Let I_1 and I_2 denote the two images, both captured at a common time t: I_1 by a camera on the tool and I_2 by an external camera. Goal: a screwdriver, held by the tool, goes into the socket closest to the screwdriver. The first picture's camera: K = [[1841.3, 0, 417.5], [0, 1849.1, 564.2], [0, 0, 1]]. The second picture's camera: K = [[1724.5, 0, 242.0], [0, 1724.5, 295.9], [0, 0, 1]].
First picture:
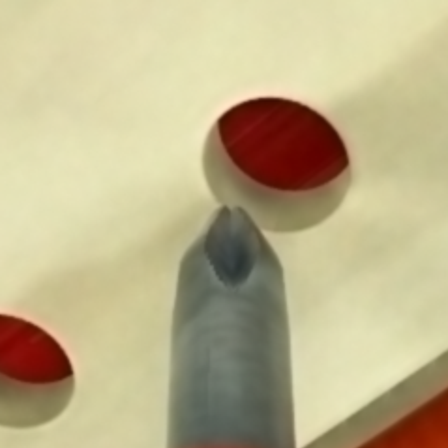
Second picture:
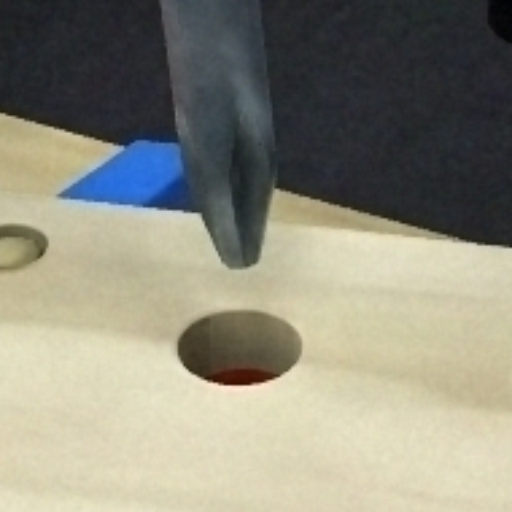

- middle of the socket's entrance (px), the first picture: [275, 167]
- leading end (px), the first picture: [229, 223]
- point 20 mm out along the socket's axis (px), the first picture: [245, 267]
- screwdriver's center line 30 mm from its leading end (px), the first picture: [230, 406]
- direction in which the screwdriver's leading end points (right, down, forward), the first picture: [-0.08, -0.64, 0.76]
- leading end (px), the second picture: [241, 263]
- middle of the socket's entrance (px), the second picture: [239, 345]
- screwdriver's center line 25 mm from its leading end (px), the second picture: [216, 53]
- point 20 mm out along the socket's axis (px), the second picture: [234, 203]
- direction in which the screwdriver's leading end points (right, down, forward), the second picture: [0.11, 0.88, 0.46]
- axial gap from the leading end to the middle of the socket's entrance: 14 mm
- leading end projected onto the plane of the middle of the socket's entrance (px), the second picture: [245, 358]
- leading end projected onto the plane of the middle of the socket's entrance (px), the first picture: [251, 157]

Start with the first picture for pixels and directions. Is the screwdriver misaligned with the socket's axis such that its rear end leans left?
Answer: no

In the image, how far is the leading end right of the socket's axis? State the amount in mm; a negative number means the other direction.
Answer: -3
